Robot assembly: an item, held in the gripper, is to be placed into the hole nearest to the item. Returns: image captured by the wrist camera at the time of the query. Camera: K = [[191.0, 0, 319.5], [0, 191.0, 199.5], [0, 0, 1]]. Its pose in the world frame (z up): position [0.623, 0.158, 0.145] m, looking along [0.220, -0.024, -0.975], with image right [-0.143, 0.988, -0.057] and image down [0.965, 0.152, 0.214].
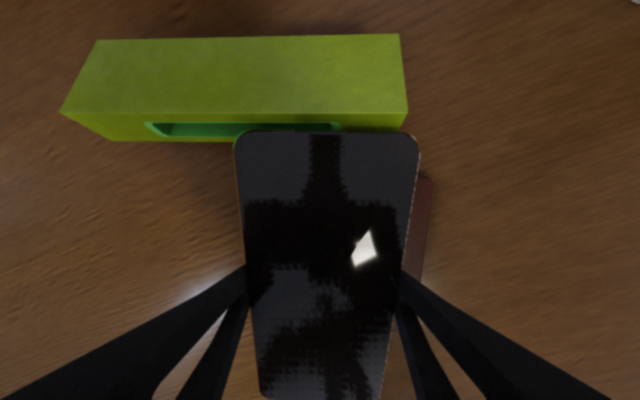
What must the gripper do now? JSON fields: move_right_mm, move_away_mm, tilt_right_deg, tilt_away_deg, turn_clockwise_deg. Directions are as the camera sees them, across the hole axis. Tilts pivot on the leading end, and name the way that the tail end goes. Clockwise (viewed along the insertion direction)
{"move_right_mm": -32.5, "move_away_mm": 12.0, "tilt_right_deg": -9, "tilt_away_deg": -33, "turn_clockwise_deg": -2}
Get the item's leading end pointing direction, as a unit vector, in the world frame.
[-0.99, -0.12, 0.07]
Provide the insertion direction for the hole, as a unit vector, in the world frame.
[-0.86, -0.11, -0.49]
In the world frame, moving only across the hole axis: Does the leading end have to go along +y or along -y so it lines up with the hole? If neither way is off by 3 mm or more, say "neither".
-y
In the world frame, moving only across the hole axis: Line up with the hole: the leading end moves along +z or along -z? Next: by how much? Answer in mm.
-z, 1.9 mm
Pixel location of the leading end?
(326, 130)
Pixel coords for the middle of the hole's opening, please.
(243, 130)
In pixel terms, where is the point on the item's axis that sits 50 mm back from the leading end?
(323, 243)
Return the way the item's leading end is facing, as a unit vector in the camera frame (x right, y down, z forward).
[0.02, -0.96, -0.29]
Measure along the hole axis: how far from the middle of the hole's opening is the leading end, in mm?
1.7 mm
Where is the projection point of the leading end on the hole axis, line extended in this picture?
(242, 133)
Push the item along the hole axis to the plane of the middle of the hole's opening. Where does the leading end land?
(326, 126)
